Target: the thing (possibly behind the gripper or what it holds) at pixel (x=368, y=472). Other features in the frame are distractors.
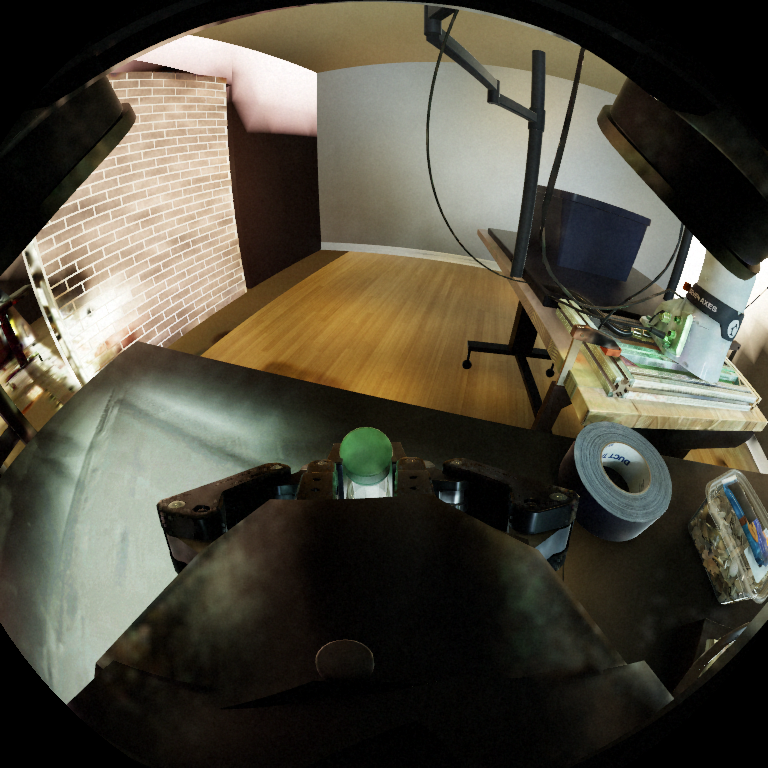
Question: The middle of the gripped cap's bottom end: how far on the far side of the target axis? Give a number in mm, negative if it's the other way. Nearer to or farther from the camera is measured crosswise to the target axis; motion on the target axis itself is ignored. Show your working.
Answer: Leading end at (367, 464), target at (368, 472)
Gap along the axis ≈ 5.5 mm
Pushed straight on, it lands at (367, 469)
Its miss has a component of 2.4 px further from the camera
Scale that way ≈ 1.5 px/mm
Offset = 2.4 / 1.5 = 1.6 mm
=> 1.6

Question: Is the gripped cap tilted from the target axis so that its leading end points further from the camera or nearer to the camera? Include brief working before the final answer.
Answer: If it were straight, the gripped cap would be seen about 36° from end-on
It's seen about 16° from end-on
Its tail end leans 36 - 16 = 20° nearer to the camera, so its leading end points further from the camera
=> Further

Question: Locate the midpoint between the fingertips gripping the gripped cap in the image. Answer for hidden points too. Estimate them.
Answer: (367, 460)

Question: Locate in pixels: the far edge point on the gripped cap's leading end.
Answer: (366, 442)

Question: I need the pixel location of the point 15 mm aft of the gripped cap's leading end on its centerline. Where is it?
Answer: (366, 455)

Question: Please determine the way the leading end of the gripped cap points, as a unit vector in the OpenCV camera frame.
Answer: [-0.02, 0.51, 0.86]

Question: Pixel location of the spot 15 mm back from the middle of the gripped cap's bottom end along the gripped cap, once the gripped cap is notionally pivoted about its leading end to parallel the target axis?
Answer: (366, 446)
